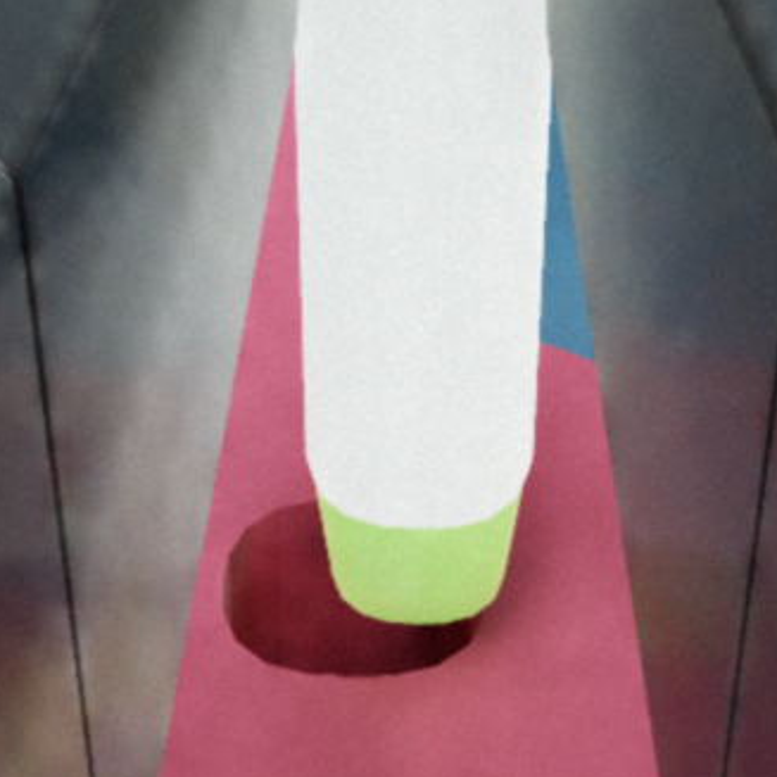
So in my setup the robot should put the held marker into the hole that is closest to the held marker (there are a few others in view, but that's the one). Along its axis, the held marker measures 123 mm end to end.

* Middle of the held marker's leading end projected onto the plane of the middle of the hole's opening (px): [417, 608]
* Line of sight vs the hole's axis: 48°
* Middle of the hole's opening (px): [355, 584]
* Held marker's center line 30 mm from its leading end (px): [422, 151]
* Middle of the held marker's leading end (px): [418, 567]

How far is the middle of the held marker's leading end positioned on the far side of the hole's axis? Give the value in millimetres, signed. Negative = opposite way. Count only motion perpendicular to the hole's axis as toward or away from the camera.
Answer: -1.9

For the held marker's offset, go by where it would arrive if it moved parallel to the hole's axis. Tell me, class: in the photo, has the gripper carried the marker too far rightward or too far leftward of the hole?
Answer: It has carried it too far rightward.
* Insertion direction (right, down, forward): [0.01, 0.79, 0.61]

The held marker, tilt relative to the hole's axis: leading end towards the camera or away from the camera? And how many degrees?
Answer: Away, 9°

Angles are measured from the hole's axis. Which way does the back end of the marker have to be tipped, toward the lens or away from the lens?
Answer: Away from the lens
